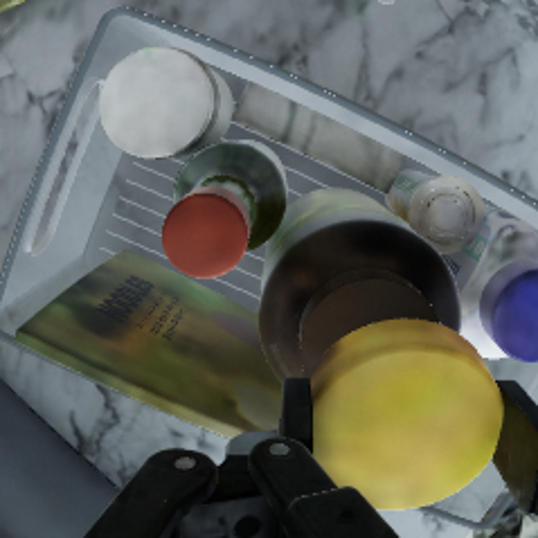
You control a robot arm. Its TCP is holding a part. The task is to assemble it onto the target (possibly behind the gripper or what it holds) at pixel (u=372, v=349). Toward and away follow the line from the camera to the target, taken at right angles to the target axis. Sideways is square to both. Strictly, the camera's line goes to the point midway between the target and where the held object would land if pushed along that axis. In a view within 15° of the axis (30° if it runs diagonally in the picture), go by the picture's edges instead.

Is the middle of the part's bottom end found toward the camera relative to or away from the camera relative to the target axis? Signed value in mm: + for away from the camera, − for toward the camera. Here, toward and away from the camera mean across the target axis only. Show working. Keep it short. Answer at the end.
Leading end at (397, 406), target at (372, 349)
Gap along the axis ≈ 38.0 mm
Pushed straight on, it lands at (377, 357)
Its miss has a component of 9.5 px away from the camera
Scale that way ≈ 2.73 px/mm
Offset = 9.5 / 2.73 = 3.5 mm
Answer: 3.5
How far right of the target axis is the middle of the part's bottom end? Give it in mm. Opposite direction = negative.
0.6
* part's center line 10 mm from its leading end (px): (403, 427)
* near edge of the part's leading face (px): (364, 326)
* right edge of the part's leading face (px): (488, 372)
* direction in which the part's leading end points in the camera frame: [-0.03, -0.47, 0.88]
